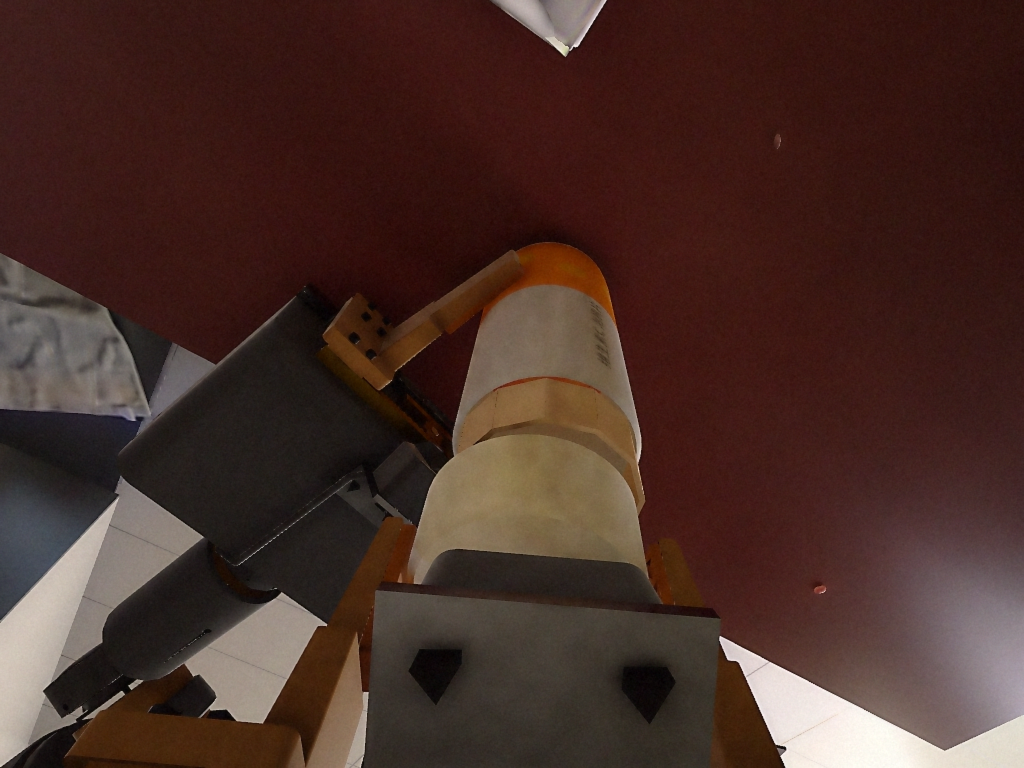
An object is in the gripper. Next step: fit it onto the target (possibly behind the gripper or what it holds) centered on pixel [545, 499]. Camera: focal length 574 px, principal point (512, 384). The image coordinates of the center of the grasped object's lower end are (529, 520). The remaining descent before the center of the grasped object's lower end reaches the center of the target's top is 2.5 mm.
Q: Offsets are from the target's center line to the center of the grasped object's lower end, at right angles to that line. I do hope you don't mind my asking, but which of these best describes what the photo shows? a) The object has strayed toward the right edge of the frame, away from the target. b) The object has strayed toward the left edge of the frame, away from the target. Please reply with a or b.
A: b
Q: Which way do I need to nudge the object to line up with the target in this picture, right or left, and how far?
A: Right, 3.6 mm
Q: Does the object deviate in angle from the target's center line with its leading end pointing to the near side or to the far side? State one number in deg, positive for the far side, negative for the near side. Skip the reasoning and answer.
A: 1
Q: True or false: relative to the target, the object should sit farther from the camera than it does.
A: False
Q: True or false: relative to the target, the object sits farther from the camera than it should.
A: True
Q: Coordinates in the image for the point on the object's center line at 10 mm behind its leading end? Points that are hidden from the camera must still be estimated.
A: (528, 551)
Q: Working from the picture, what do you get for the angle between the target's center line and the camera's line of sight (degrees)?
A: 42 degrees
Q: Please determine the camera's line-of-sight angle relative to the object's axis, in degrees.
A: 44 degrees
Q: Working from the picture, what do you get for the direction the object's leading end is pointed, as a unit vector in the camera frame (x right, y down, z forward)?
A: [0.06, -0.50, 0.86]
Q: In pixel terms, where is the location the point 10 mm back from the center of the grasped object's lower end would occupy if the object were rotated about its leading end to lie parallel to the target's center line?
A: (528, 551)
